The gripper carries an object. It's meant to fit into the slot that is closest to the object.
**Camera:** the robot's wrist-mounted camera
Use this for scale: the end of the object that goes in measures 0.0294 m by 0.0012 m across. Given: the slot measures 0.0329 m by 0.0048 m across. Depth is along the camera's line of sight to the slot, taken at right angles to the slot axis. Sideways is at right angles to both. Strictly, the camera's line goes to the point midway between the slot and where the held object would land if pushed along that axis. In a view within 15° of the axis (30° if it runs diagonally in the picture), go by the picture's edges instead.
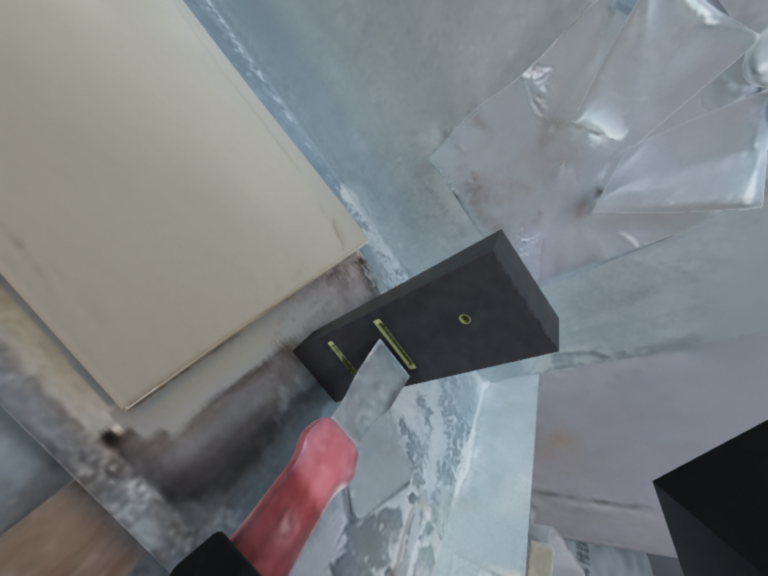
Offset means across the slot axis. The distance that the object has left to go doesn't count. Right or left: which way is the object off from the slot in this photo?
It's off to the right.

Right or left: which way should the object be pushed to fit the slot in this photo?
It should be pushed to the left.

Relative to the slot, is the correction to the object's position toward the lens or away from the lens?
Toward the lens

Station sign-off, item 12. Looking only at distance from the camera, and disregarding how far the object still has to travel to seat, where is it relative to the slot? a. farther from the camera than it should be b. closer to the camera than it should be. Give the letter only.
a

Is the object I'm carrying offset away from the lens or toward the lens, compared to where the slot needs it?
It's offset away from the lens.
